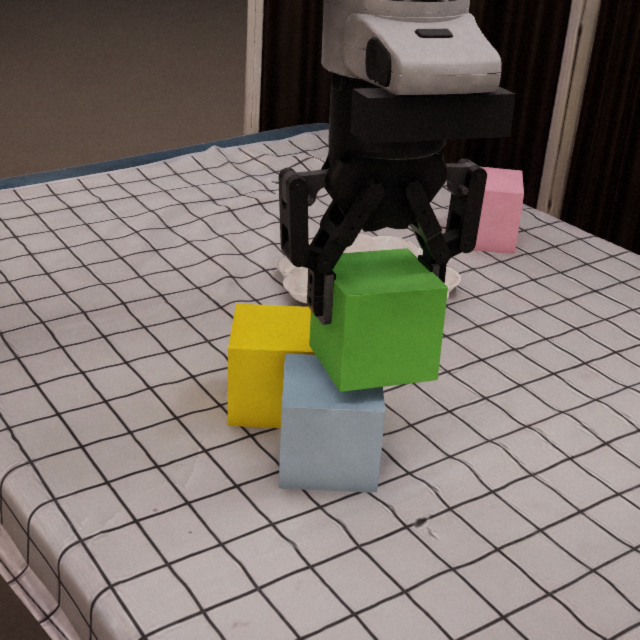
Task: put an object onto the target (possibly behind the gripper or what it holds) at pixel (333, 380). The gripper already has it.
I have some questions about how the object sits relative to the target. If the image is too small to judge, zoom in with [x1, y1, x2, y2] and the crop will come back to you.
[210, 160, 560, 510]
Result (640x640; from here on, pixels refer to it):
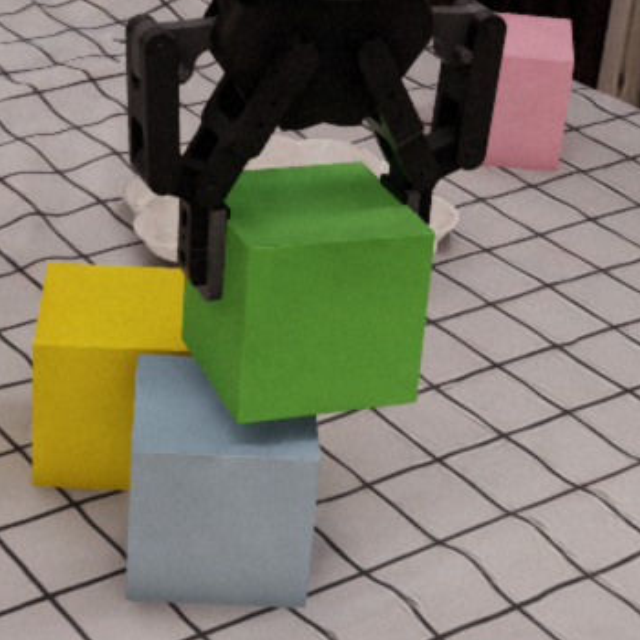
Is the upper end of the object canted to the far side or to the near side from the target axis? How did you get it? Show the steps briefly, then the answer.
If it were straight, the object would be seen about 59° from end-on
It's seen about 62° from end-on
Its upper end leans 62 - 59 = 3° to the far side, so its leading end points to the near side
Final answer: far side
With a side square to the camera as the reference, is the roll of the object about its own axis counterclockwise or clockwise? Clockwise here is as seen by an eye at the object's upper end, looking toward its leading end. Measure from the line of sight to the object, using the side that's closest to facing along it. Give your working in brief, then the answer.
Across its leading end, its midline runs from (207, 380) to (380, 361)
Square to the camera, that would run from (203, 363) to (388, 378)
So it's rolled about 23° counterclockwise
Final answer: counterclockwise
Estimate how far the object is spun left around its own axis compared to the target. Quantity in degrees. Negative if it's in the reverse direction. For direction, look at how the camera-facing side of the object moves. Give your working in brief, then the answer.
Across its leading end, its midline runs from (207, 380) to (380, 361)
Matched to the target, that would run from (202, 366) to (387, 375)
So it's rolled about 18° right
Final answer: -18
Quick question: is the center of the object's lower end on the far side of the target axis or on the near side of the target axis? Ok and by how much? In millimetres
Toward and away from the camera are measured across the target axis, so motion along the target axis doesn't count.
far side, 13.9 mm
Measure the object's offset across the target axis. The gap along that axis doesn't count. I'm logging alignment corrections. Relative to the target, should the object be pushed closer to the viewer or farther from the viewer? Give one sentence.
It should be pushed closer to the viewer.
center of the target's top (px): (225, 403)
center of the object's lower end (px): (295, 370)
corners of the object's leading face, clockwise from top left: (180, 339), (347, 322), (417, 404), (237, 425)
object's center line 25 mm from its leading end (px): (300, 312)
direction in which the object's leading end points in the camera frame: [-0.05, 0.90, 0.43]
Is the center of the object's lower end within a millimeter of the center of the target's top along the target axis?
no
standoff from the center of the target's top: 8.6 mm
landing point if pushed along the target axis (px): (293, 389)
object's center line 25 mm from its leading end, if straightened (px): (300, 314)
